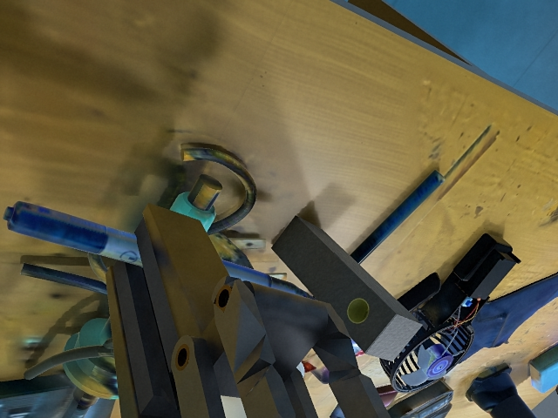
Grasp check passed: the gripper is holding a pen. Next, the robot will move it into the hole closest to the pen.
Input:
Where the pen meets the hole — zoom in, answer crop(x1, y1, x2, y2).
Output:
crop(280, 280, 380, 380)
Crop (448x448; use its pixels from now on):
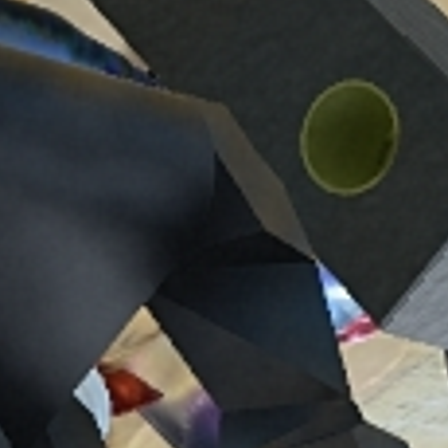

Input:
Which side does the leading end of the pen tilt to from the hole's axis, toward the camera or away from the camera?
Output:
Toward

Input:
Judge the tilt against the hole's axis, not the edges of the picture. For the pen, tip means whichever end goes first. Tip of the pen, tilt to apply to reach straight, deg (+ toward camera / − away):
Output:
-11°

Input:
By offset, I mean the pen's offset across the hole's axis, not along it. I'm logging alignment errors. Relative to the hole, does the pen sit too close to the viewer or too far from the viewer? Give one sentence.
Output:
It sits too far from the viewer.

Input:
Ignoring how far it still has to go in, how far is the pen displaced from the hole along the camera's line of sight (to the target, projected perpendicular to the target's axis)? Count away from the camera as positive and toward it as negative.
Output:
+8.3 mm

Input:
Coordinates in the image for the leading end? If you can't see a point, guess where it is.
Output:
(163, 93)

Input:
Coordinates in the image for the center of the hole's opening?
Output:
(349, 136)

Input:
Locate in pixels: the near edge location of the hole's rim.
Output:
(391, 152)

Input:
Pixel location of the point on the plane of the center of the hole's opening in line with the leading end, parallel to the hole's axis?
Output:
(276, 134)
